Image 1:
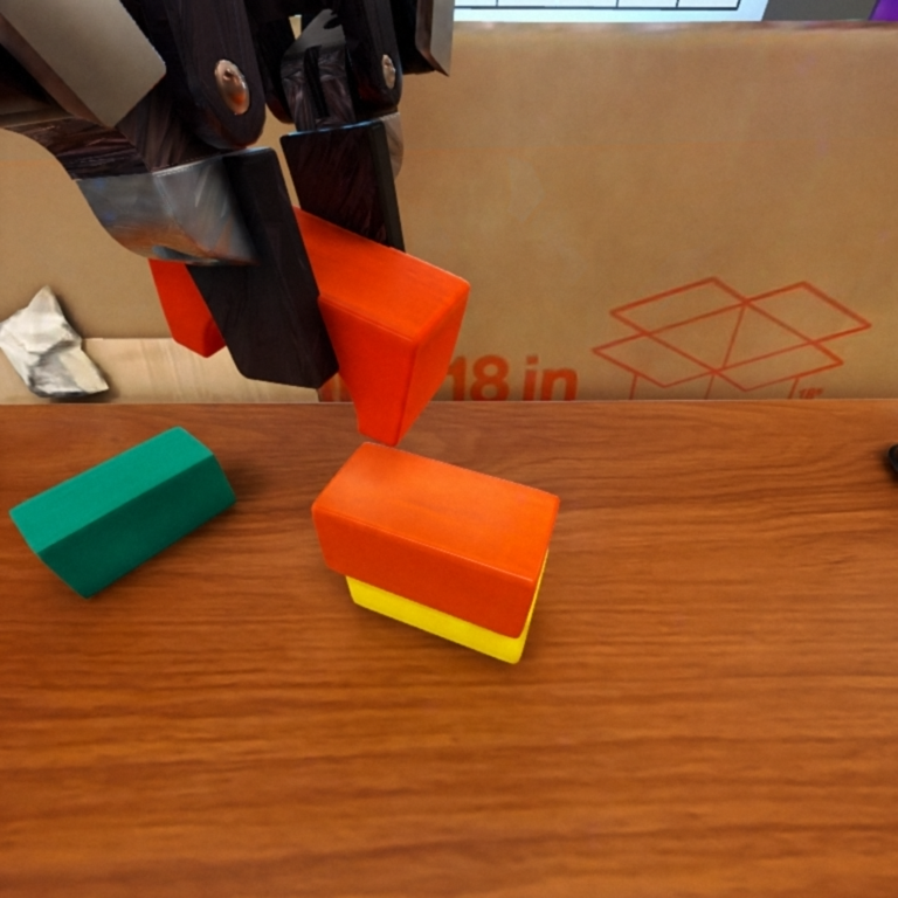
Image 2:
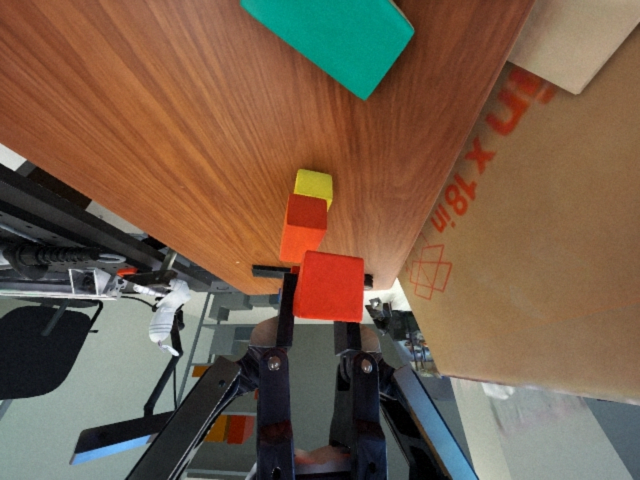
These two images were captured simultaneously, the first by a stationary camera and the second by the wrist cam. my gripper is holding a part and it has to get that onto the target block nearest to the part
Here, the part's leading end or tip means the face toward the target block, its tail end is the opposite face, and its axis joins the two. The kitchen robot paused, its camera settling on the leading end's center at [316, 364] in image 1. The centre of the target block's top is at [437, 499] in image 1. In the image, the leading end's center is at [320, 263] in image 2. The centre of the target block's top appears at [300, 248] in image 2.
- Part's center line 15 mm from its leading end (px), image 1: [316, 311]
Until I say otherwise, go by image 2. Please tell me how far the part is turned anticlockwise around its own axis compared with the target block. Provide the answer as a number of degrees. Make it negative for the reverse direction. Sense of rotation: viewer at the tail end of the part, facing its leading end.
0
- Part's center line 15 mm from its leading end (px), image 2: [318, 289]
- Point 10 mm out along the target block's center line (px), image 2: [299, 259]
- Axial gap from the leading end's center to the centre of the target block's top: 27.7 mm
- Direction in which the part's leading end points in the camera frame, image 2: [0.08, -0.95, 0.29]
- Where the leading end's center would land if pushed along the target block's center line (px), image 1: [335, 446]
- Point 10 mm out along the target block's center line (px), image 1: [436, 472]
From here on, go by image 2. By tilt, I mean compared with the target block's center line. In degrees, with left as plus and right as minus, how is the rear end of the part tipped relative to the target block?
+3°
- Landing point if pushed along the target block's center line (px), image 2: [321, 225]
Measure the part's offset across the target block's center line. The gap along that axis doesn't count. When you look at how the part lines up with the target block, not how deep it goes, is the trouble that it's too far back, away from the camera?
No
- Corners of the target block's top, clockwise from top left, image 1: [364, 437], [563, 493], [539, 586], [306, 507]
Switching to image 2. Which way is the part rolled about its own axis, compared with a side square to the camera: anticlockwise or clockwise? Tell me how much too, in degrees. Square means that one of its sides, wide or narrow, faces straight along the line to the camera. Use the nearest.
Clockwise, 13 degrees
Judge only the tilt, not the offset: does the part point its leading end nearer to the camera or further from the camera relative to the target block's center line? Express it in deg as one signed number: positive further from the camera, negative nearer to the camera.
-14
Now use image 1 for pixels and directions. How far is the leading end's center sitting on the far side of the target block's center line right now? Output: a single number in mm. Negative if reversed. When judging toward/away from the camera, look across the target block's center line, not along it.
+26.6
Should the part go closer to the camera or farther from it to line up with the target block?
Closer
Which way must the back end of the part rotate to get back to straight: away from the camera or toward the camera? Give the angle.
Away from the camera, 9°
